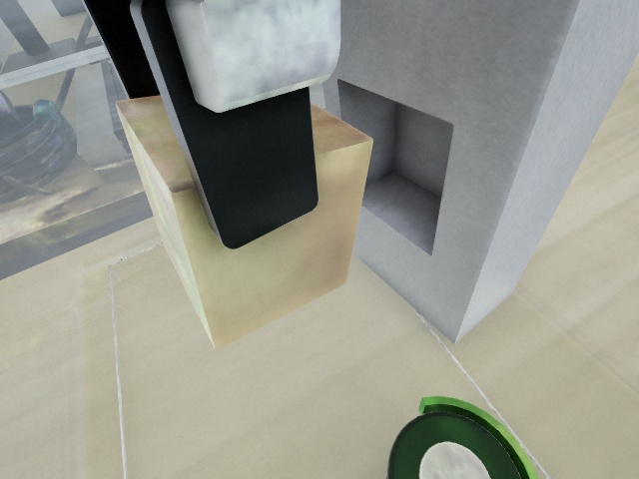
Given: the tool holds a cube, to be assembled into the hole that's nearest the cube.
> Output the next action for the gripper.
Swing the cube's back end 9.4° toward the bottom of the picture and 9.1° to the far side, pivoting on its leading end. Twist it 2.6° counterclockwise, as seen from its back end. Shift the cube 8 mm toward the bottom of the picture. Then guide it straight in.
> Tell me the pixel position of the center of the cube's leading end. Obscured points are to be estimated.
(312, 184)
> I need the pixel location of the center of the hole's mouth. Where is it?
(386, 170)
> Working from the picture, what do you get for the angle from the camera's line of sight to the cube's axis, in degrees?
60.2°
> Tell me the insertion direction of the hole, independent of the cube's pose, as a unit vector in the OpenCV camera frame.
[0.81, -0.50, 0.30]
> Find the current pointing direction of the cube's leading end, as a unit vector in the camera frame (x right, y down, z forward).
[0.82, -0.34, 0.46]
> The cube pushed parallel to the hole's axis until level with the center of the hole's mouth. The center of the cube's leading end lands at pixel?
(375, 149)
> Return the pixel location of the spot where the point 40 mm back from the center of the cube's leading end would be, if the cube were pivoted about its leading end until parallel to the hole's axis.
(200, 247)
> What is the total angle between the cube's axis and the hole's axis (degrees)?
13.1°
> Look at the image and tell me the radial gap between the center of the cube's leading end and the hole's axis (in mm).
8 mm
